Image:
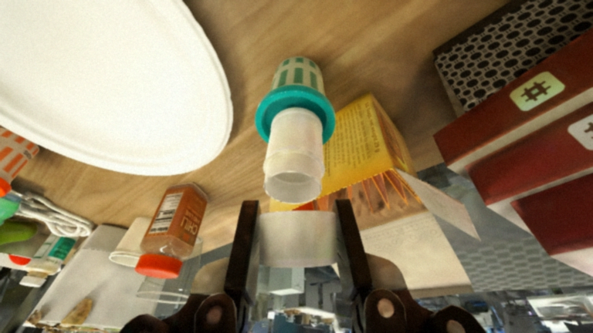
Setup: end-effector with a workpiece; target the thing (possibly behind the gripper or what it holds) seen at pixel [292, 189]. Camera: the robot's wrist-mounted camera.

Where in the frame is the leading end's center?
(297, 214)

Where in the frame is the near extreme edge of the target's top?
(293, 171)

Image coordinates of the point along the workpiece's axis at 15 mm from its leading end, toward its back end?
(298, 250)

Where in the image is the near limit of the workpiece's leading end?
(299, 210)

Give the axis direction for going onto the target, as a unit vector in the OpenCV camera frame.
[0.03, -0.77, 0.64]

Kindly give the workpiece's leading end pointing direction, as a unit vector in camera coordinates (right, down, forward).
[-0.02, -0.96, 0.29]

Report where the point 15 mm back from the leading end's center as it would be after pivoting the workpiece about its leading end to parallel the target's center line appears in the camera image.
(296, 248)

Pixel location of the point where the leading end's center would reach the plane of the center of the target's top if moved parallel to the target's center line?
(298, 181)

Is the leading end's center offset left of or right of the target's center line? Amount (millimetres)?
2.9 mm right

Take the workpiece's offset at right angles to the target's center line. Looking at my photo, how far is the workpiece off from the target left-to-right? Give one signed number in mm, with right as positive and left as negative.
+2.9 mm

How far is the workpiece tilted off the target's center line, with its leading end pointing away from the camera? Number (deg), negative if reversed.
-22

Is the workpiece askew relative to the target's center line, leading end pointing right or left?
Left

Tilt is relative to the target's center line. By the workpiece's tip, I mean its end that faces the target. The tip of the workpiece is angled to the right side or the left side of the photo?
It is angled to the left side.

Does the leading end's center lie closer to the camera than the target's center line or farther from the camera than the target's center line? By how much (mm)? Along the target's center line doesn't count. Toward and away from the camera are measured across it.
6.9 mm closer

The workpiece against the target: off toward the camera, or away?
toward the camera
